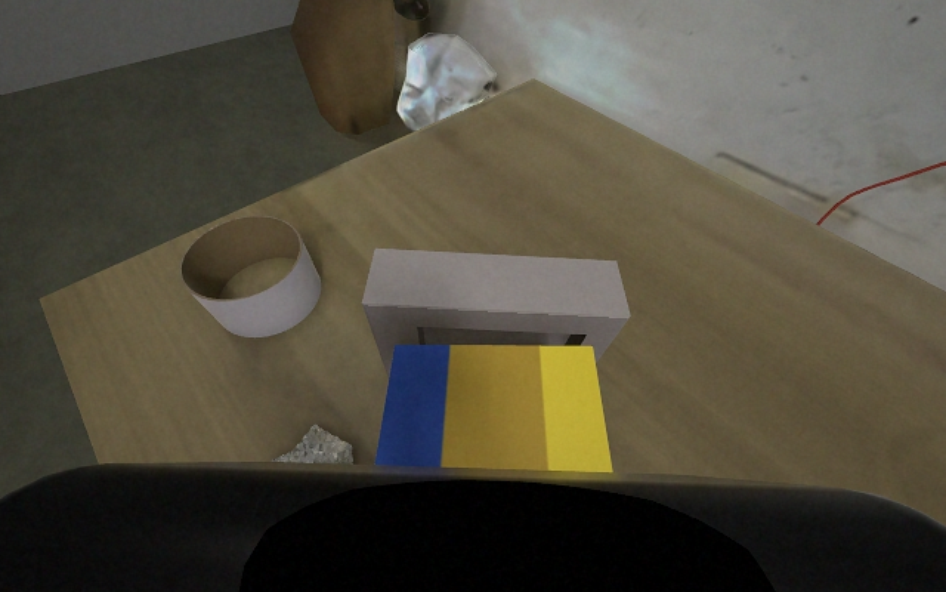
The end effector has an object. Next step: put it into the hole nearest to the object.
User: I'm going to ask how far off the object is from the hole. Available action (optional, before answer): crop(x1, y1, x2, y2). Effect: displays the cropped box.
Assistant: crop(340, 220, 680, 560)
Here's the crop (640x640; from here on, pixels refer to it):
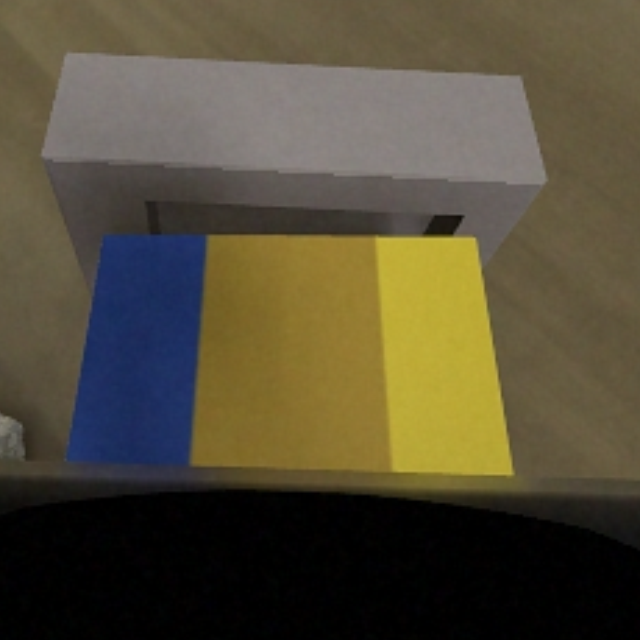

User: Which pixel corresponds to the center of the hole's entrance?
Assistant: (295, 255)

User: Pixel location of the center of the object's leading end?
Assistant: (287, 283)

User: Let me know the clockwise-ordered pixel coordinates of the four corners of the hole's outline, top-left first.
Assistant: (144, 200), (465, 215), (414, 299), (158, 287)

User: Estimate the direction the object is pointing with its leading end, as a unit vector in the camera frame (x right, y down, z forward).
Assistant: [0.04, -0.83, 0.56]

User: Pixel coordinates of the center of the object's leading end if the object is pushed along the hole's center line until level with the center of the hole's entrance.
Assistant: (287, 220)

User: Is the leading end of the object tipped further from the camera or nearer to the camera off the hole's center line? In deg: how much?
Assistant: Nearer, 1°

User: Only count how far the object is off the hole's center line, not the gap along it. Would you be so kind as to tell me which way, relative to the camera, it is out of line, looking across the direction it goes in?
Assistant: Toward the camera

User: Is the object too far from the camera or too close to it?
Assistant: Too close to the camera, by 21.2 mm.

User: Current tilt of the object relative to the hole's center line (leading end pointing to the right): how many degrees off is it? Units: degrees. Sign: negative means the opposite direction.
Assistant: 0

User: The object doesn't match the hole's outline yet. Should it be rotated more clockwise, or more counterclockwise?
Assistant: It should be rotated more clockwise.

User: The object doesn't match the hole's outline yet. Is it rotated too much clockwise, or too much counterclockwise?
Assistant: It's rotated too much counterclockwise.

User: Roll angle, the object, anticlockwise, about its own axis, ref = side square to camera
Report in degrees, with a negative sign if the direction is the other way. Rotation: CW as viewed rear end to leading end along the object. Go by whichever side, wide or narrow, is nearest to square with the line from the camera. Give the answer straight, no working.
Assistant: 1

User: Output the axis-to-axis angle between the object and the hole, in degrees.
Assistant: 2°
